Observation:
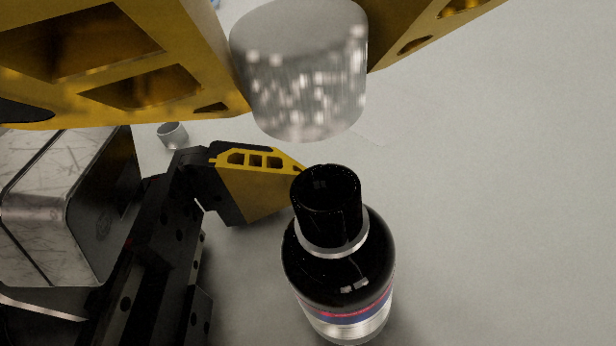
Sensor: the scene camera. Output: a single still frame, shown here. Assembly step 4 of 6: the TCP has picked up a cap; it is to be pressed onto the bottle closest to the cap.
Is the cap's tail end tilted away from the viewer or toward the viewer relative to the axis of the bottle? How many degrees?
7° toward

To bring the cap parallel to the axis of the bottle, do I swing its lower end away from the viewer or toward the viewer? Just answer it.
Toward

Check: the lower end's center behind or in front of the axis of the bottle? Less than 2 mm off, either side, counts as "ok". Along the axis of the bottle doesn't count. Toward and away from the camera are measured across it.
ok

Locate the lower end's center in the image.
(308, 103)

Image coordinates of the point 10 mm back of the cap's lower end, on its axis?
(302, 66)

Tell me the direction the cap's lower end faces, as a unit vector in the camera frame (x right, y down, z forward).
[0.12, 0.61, 0.78]

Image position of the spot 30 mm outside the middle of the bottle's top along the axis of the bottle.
(308, 107)

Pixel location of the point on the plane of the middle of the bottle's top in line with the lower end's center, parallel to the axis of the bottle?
(324, 186)
